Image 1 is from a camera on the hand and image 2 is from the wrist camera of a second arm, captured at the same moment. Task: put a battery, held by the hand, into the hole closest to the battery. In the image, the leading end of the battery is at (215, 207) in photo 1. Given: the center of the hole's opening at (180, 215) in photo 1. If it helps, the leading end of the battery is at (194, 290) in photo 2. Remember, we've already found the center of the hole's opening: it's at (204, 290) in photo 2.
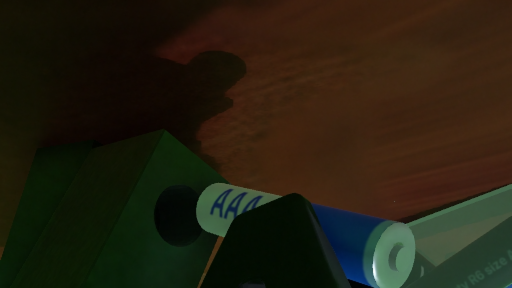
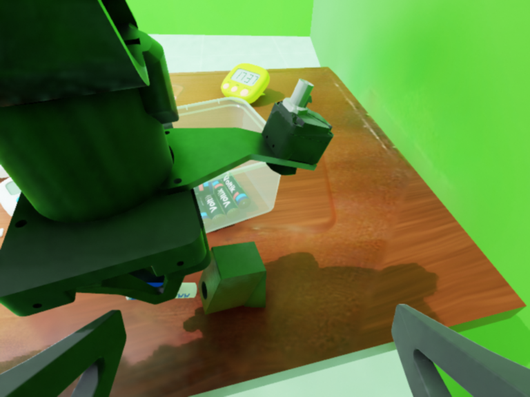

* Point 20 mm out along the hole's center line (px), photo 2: (175, 296)
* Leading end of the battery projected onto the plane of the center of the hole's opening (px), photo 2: (202, 288)
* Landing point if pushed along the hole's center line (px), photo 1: (198, 209)
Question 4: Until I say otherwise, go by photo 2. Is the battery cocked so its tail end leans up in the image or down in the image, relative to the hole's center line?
Up
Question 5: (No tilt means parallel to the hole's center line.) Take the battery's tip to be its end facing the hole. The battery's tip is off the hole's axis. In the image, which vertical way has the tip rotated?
Down
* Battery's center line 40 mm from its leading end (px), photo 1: (373, 251)
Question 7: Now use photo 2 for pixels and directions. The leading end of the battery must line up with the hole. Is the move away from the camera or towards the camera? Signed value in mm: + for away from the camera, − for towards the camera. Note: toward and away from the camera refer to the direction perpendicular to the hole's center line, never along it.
-4
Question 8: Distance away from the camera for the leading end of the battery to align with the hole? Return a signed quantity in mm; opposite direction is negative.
-4
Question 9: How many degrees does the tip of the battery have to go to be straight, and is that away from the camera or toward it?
10°, toward the camera
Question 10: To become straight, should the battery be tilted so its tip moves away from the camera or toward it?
It should be tilted so its tip moves toward the camera.
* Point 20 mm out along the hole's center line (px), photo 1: (246, 209)
